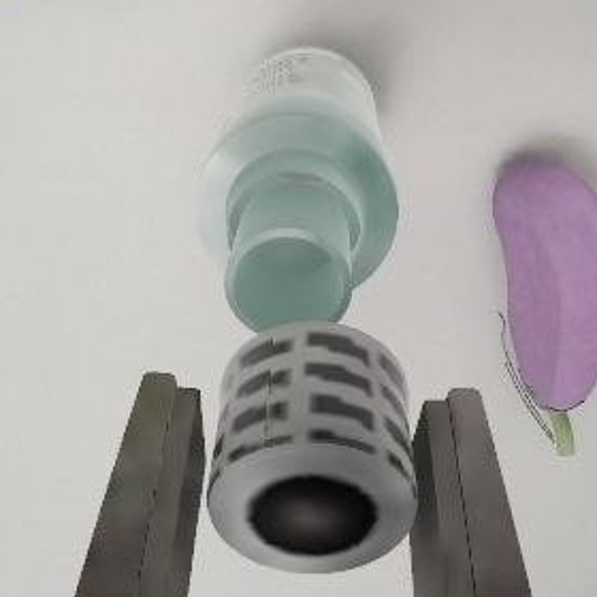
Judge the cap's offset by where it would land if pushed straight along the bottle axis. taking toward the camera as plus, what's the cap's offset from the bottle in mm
-11 mm
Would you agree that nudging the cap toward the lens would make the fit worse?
No
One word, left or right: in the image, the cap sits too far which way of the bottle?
right
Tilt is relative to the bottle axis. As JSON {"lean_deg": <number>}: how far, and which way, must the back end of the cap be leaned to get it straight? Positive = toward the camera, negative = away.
{"lean_deg": 2}
